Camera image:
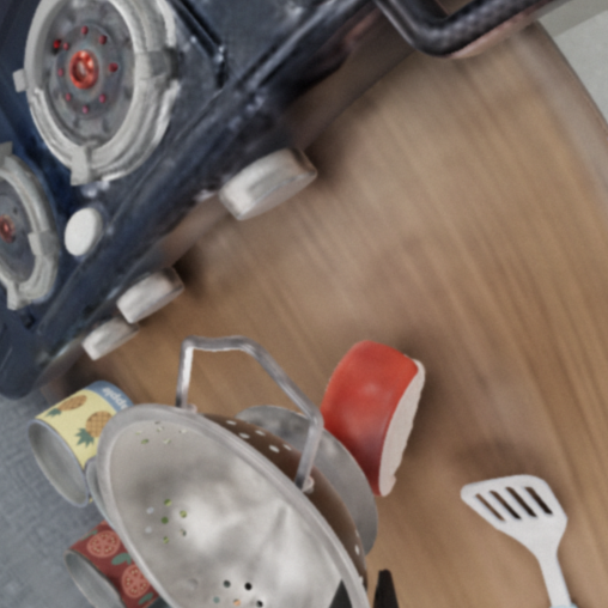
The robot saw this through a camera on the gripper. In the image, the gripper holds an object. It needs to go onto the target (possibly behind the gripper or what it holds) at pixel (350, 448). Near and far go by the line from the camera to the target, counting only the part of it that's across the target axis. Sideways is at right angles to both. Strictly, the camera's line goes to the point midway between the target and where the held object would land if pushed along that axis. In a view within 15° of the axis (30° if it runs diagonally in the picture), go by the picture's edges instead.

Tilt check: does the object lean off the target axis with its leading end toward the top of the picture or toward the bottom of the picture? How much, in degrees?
0°

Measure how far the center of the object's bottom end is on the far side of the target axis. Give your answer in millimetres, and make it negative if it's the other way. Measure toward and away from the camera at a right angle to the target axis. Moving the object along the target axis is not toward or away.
4.6

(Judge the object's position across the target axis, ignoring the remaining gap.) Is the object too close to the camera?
No.

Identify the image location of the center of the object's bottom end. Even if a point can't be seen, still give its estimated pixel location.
(295, 490)

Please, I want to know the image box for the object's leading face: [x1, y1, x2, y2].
[222, 404, 379, 565]

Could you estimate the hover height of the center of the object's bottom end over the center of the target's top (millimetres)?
26.0 mm

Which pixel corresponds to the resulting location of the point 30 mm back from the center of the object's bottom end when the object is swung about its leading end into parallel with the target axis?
(234, 548)

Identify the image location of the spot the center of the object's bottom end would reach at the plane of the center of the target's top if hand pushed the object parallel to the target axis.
(338, 449)

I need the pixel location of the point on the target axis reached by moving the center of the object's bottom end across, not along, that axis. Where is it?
(306, 490)
